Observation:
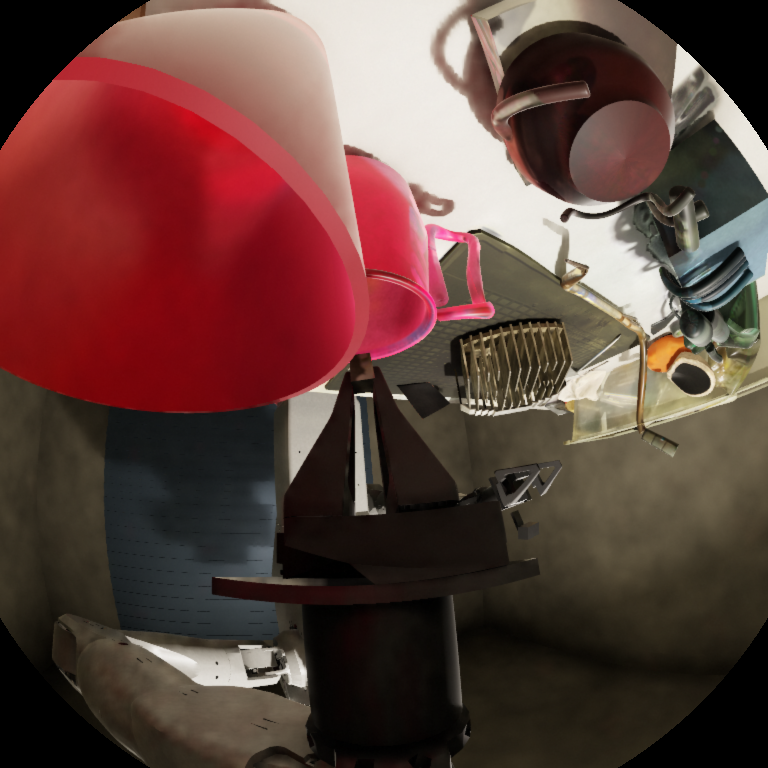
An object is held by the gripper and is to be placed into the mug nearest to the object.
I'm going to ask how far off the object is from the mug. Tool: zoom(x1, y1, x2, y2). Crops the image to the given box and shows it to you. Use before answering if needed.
zoom(250, 190, 550, 490)
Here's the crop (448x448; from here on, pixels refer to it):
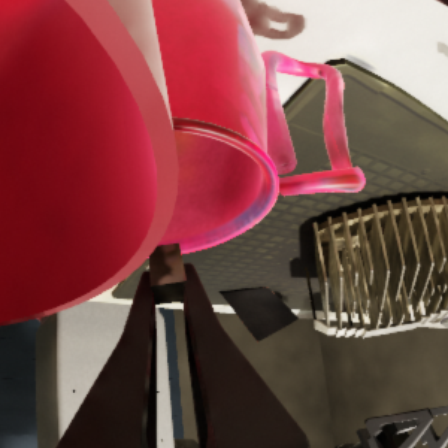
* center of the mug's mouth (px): (147, 205)
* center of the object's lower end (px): (164, 256)
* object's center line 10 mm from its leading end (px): (166, 284)
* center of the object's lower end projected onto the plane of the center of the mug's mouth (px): (160, 197)
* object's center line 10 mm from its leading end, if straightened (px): (166, 285)

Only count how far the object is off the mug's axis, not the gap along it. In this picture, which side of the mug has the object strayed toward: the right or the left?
It has strayed toward the right.

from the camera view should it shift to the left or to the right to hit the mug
to the left

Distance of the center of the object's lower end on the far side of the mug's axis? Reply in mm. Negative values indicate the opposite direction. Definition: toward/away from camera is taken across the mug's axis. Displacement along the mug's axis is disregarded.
-5.4
